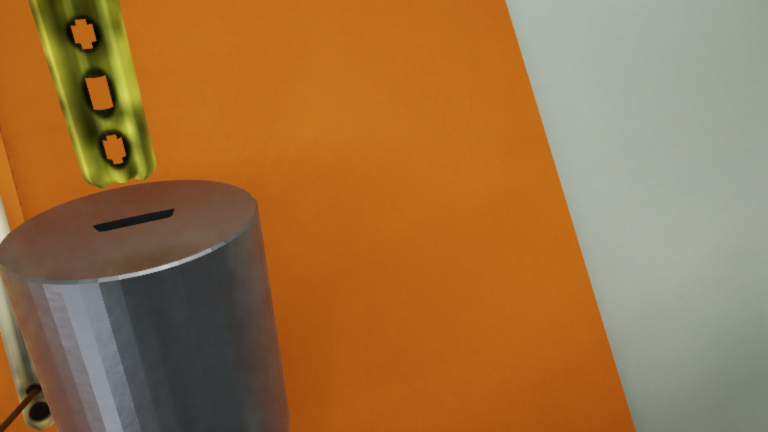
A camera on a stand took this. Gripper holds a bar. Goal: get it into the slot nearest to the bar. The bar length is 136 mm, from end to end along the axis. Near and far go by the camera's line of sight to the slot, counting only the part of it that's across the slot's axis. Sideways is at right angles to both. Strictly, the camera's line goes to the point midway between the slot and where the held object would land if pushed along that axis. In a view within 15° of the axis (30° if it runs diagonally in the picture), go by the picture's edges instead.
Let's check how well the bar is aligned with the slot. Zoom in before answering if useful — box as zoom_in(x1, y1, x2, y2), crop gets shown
zoom_in(20, 0, 320, 300)
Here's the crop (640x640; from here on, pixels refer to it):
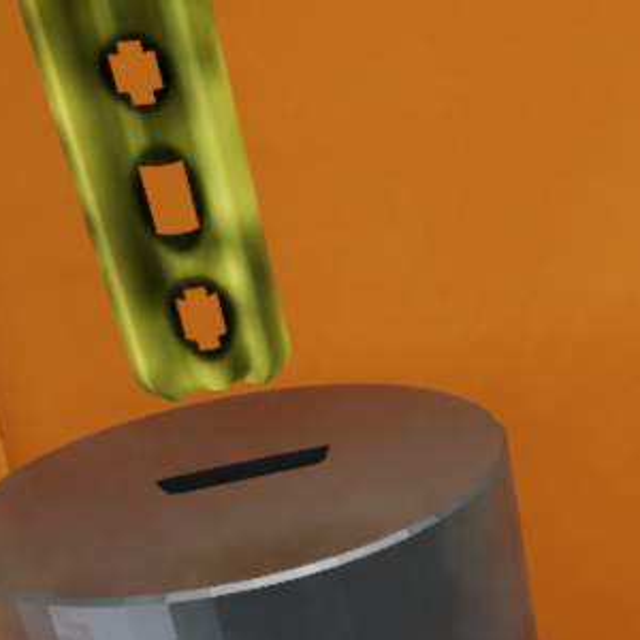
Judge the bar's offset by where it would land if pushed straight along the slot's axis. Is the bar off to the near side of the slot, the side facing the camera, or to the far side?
near
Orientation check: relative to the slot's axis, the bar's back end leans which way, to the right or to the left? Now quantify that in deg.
Left, 1 deg
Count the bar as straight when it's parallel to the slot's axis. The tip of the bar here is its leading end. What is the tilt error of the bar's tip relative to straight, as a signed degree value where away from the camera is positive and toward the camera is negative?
+7°
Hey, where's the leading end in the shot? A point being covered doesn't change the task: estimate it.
(220, 388)
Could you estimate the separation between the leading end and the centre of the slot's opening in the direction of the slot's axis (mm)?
11 mm
